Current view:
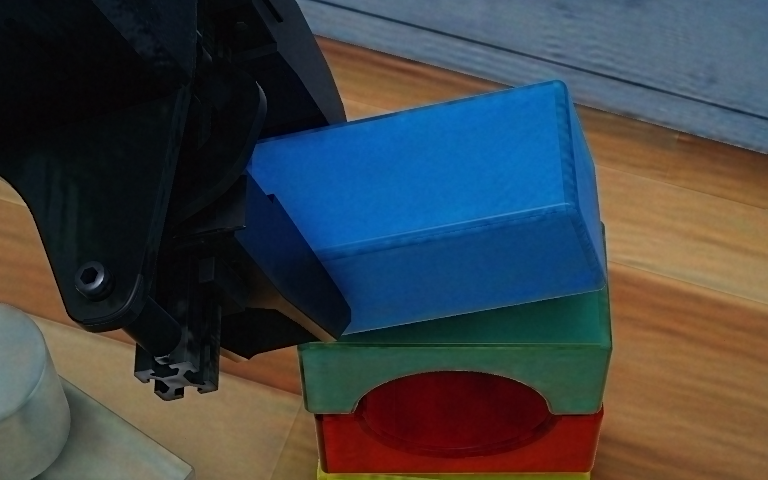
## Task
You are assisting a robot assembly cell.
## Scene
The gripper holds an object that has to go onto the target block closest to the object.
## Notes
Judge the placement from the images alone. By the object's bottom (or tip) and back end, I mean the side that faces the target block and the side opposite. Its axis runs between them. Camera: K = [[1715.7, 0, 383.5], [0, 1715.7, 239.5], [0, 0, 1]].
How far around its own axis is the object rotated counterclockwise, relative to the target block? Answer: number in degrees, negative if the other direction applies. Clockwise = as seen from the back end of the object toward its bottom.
2
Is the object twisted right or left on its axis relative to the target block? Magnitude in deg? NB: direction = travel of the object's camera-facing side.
2 deg right
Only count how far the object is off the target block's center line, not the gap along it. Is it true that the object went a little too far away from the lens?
No
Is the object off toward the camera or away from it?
toward
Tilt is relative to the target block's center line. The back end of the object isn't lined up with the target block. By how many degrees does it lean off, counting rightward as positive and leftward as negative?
-16°
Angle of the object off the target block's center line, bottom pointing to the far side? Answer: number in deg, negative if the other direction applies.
1
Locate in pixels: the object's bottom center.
(445, 254)
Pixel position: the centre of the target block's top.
(454, 280)
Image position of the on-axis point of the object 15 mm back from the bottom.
(423, 213)
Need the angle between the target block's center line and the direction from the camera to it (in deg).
31
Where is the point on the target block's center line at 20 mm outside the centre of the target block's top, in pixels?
(456, 224)
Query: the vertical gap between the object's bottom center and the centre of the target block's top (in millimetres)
10.9
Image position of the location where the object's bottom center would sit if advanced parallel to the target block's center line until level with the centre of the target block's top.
(444, 284)
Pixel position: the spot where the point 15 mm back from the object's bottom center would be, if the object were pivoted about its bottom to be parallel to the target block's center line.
(447, 210)
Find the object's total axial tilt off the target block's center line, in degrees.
17
